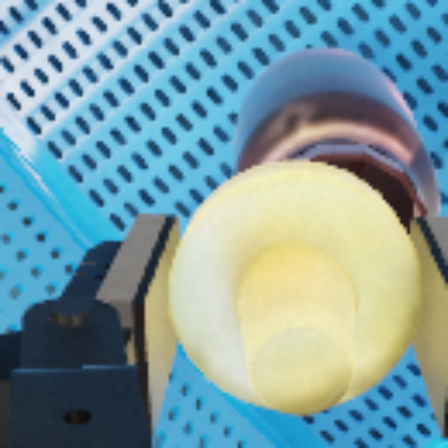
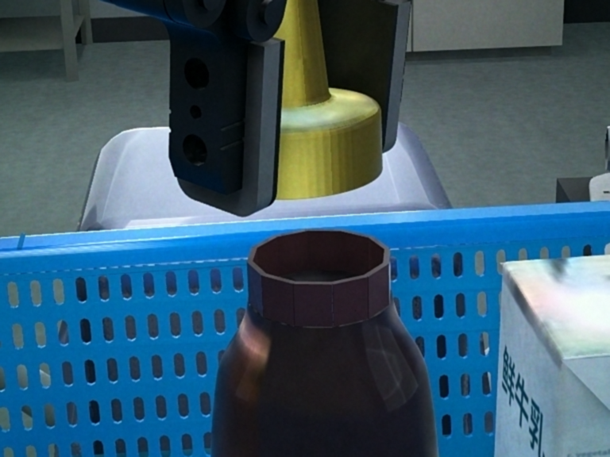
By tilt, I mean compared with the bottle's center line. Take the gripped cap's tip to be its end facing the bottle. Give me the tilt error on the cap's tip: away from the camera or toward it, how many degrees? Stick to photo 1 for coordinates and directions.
Away from the camera, 2°
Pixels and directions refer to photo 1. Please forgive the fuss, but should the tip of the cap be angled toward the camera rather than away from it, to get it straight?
Yes
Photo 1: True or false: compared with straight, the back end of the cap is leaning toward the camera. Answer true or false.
true
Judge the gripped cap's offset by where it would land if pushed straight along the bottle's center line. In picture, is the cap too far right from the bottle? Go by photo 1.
No
